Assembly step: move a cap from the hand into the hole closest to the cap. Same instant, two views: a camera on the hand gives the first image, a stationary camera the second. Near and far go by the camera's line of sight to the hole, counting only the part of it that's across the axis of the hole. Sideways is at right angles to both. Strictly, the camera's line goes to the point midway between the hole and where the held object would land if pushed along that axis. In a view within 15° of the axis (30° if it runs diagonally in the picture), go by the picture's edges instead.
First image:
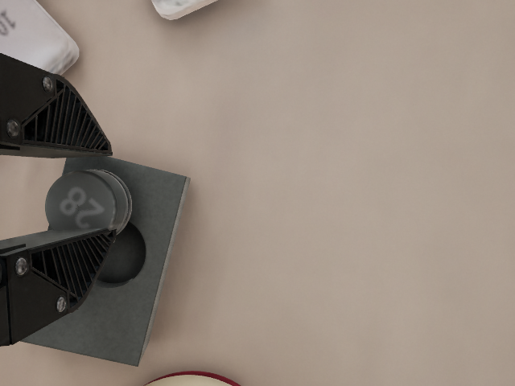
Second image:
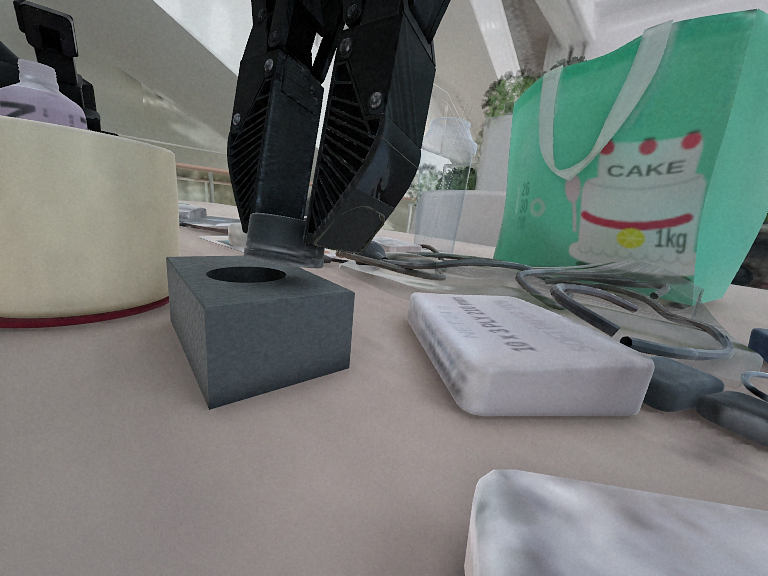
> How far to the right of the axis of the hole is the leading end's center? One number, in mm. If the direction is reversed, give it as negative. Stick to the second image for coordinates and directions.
14

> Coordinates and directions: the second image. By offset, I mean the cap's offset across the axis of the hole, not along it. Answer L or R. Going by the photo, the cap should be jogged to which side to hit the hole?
L

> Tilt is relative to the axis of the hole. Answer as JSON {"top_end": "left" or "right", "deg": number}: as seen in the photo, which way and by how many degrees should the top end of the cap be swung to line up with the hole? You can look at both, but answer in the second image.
{"top_end": "left", "deg": 6.4}

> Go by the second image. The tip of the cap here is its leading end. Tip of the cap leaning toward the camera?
Yes

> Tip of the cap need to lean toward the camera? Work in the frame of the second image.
No

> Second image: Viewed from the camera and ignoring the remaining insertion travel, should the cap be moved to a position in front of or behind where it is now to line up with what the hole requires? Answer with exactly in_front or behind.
behind

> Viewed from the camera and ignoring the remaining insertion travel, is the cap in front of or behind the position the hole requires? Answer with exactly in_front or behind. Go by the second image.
in_front
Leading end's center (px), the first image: (97, 205)
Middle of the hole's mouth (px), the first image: (109, 252)
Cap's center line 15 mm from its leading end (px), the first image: (82, 207)
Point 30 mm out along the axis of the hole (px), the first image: (91, 262)
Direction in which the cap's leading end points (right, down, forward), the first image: [0.07, -0.03, 1.00]
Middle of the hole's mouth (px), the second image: (248, 273)
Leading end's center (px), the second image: (284, 262)
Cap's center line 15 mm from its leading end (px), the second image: (289, 225)
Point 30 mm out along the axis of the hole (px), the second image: (247, 203)
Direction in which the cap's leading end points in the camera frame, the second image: [-0.16, 0.98, 0.10]
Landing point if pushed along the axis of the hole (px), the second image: (284, 282)
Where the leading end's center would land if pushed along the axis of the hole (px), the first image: (102, 204)

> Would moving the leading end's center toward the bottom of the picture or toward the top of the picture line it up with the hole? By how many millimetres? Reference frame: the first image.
Down, 21 mm
